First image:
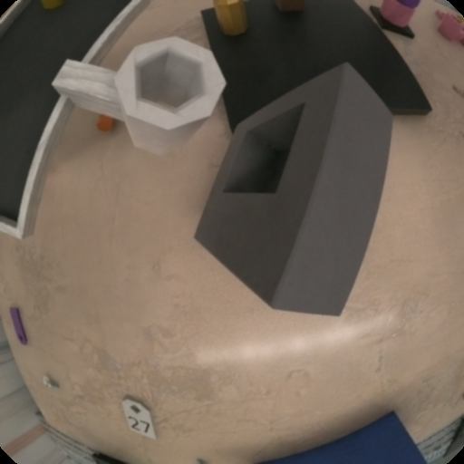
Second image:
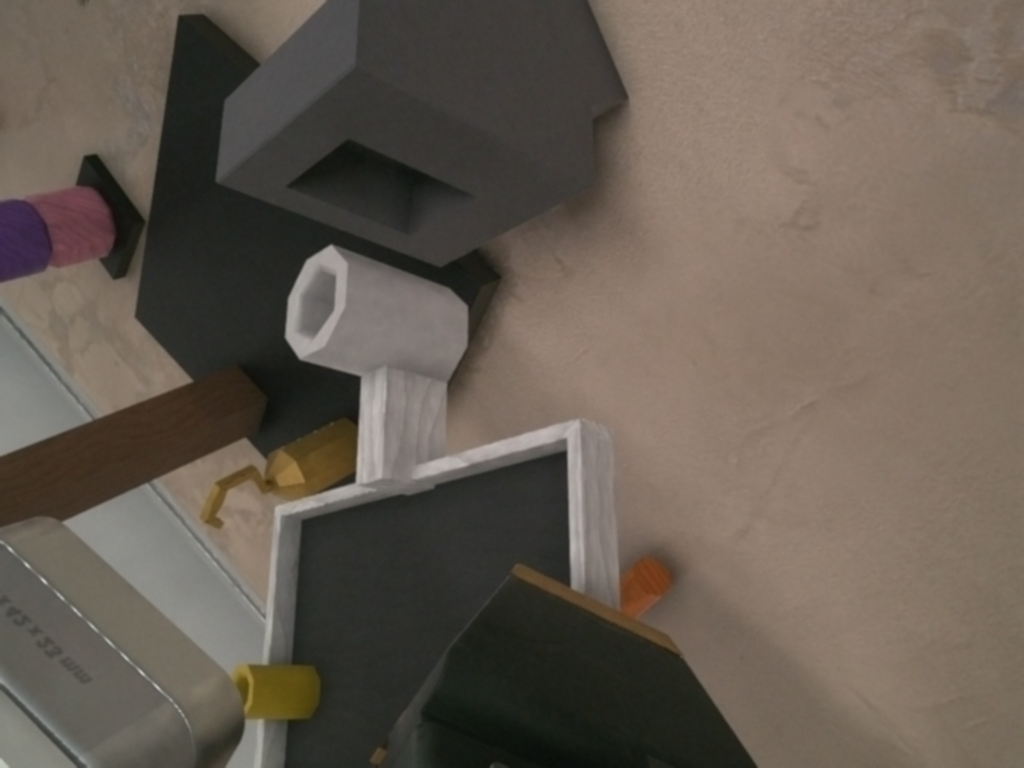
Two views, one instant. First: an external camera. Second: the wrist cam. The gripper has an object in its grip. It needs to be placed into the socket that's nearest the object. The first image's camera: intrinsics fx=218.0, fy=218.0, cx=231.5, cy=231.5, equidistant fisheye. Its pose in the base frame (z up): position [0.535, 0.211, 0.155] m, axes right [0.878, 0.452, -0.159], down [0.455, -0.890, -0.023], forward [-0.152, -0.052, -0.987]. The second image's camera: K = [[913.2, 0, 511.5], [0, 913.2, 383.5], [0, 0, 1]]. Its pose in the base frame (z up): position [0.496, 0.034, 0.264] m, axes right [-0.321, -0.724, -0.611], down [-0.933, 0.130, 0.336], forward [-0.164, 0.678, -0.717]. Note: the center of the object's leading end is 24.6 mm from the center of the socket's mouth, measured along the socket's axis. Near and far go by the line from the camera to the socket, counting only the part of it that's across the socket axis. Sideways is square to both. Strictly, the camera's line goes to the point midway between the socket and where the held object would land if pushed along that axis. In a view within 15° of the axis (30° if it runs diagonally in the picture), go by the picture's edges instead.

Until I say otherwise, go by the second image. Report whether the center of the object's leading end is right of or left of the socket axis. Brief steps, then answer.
Leading end at [380, 274], socket at [382, 191]
Gap along the axis ≈ 24.6 mm
Pushed straight in, it lands at [384, 199]
Its miss has a component of 2.3 px right
Scale that way ≈ 3.39 px/mm
Offset = 2.3 / 3.39 = 0.7 mm
Answer: right

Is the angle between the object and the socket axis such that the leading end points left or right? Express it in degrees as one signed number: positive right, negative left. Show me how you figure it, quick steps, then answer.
Leading end at [380, 274]
50 mm back along its center line: [373, 439]
If it were straight, that would be at [373, 440]
The difference has a component of 0.1 px left
At about 3.69 px/mm, that's 0.1 / 3.69 = 0.0 mm
Its back end leans asin(0.0 / 50) = 0° that way
Answer: 0

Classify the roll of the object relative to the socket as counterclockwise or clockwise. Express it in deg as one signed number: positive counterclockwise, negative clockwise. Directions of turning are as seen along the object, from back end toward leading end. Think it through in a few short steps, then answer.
Across its leading end, its midline runs from [318, 251] to [436, 294]
Matched to the socket, that would run from [318, 252] to [437, 294]
So it's rolled about 1° clockwise
Answer: -1

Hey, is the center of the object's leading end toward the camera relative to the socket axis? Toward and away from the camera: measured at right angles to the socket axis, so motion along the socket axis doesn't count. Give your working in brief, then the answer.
The second image: leading end at [380, 274], socket at [382, 191]
The first image: leading end at [201, 119], socket at [257, 153]
Let g be the gap along the axis, d the offset away from the second image's camera, and s the offset to the right in the second image
s ≈ 0.7 mm
In the second image it looks 23.6 mm out along the axis: 0.86 g + 0.5 d = 23.6
In the first image it looks -2.1 mm across the axis (down is positive): -0.57 d + 0.82 s = -2.1
Solving: g = 24.7 mm, d = 4.7 mm
Answer: no
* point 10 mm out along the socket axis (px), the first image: [234, 142]
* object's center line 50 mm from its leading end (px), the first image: [83, 77]
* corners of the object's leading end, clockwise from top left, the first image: [228, 79], [208, 120], [183, 148], [196, 119]
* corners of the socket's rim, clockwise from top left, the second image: [285, 186], [348, 138], [477, 196], [410, 235]
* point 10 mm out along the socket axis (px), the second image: [380, 222]
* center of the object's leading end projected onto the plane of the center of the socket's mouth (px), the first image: [256, 147]
